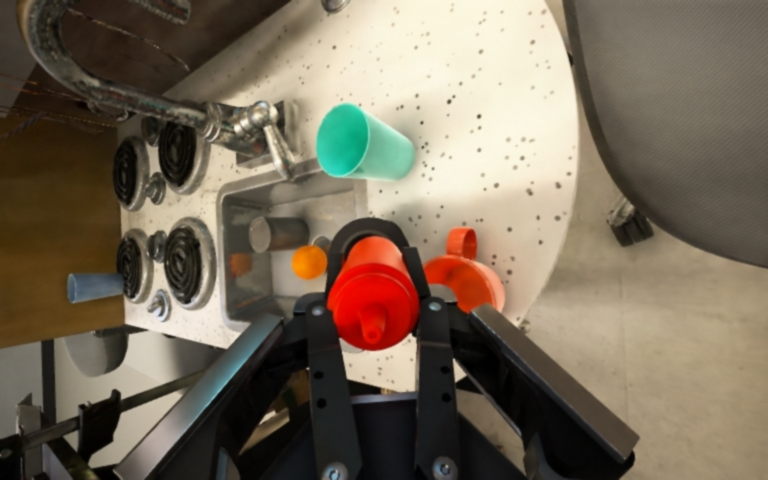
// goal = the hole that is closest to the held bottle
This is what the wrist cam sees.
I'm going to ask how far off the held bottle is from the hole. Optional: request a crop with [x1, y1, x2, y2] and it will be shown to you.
[290, 180, 450, 340]
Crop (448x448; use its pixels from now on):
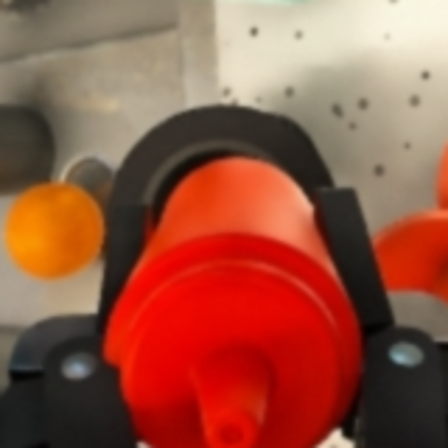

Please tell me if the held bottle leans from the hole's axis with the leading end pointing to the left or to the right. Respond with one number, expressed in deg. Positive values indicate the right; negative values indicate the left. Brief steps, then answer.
Leading end at (238, 230)
50 mm back along its center line: (256, 295)
If it were straight, that would be at (255, 259)
The difference has a component of 1.7 px to the right
At about 5.8 px/mm, that's 1.7 / 5.8 = 0.3 mm
Its back end leans asin(0.3 / 50) = 0° that way
=> 0

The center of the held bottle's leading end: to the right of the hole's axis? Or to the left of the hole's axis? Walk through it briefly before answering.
Leading end at (238, 230), hole at (224, 222)
Gap along the axis ≈ 16.5 mm
Pushed straight in, it lands at (234, 224)
Its miss has a component of 10.1 px to the right
Scale that way ≈ 4.1 px/mm
Offset = 10.1 / 4.1 = 2.5 mm
=> Right

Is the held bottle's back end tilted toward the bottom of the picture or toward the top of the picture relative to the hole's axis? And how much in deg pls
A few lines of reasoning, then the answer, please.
Leading end at (238, 230)
50 mm back along its center line: (256, 295)
If it were straight, that would be at (255, 259)
The difference has a component of 36.4 px toward the bottom of the picture
At about 5.79 px/mm, that's 36.4 / 5.79 = 6.3 mm
Its back end leans asin(6.3 / 50) = 7° that way, so its leading end points toward the top of the picture
=> Down, 7°

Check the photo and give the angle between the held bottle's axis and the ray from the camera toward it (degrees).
13°
